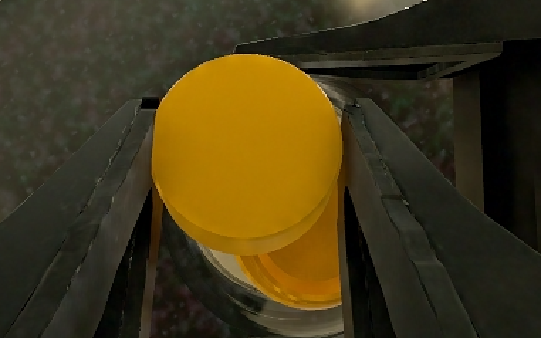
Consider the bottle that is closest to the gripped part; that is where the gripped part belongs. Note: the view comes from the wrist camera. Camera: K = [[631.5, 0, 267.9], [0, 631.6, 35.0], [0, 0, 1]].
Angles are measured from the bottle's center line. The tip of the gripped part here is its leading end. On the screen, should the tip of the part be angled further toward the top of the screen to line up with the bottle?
Yes
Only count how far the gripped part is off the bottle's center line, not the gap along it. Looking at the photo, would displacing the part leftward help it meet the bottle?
No
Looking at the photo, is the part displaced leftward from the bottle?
Yes
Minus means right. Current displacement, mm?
12 mm
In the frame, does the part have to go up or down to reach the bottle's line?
It has to go down in the frame.
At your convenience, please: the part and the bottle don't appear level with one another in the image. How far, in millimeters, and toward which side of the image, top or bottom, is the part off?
Toward the top, 11 mm
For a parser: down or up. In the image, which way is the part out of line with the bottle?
up
